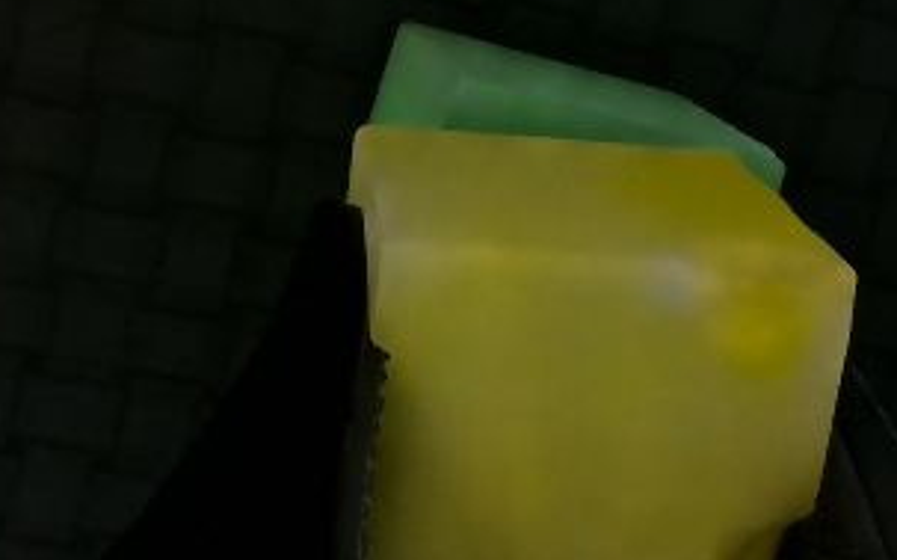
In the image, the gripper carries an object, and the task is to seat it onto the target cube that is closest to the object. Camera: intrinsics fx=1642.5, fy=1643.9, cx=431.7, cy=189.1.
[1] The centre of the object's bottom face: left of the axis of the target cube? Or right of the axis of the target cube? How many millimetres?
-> Left, 5.7 mm

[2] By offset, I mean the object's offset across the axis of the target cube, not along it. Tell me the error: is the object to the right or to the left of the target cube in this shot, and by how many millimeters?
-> To the left, 5.7 millimeters

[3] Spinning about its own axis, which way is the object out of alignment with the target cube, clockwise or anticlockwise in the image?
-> It's out anticlockwise.

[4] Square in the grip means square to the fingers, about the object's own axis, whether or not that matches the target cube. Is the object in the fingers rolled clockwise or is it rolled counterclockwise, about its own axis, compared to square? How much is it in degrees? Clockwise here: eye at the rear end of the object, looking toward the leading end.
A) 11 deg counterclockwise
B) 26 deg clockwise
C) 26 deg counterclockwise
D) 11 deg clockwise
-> A

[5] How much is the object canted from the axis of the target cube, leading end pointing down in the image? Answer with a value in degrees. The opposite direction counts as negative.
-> -1

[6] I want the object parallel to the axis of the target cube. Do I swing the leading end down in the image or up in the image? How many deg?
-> Down, 1 deg

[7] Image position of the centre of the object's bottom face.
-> (526, 306)

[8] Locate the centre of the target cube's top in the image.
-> (575, 284)

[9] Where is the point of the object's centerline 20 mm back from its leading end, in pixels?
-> (559, 391)

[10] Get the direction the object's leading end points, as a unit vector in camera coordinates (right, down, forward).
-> [-0.08, -0.28, 0.96]

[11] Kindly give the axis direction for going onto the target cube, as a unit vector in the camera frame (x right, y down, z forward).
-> [-0.15, -0.25, 0.95]

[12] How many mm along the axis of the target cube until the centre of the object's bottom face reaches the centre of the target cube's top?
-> 4.0 mm

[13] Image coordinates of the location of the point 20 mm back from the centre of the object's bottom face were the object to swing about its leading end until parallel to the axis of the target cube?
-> (577, 385)

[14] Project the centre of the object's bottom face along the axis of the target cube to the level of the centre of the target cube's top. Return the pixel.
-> (517, 292)
